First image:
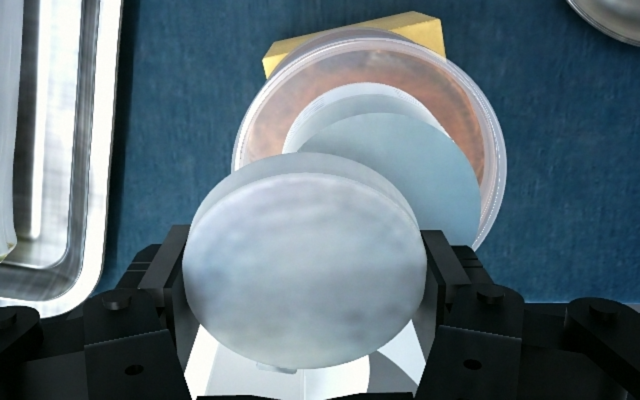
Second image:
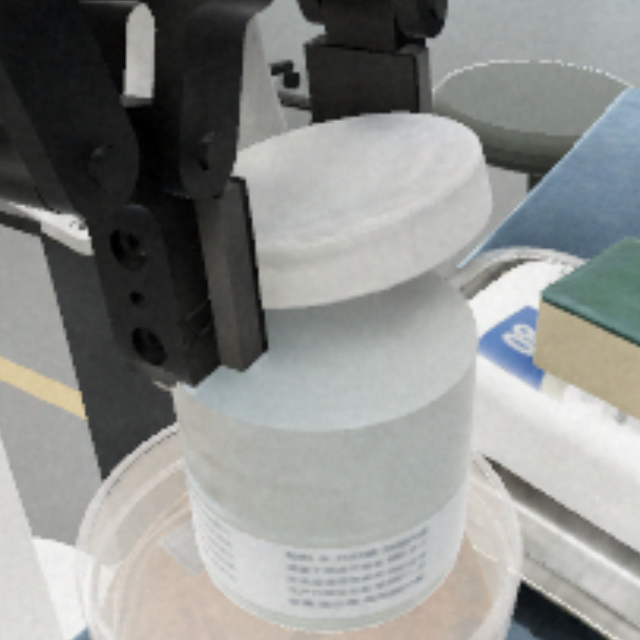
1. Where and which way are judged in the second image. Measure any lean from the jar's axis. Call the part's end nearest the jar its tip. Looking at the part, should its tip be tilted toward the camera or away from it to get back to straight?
away

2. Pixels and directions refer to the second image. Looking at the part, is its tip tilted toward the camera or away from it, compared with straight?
toward

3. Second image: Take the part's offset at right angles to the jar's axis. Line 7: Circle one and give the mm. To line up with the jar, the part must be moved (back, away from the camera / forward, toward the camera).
Forward, toward the camera, 18 mm

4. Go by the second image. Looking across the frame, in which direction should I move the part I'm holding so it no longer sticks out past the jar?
To the left.

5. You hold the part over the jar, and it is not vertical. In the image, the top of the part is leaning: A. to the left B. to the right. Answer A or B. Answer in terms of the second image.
A
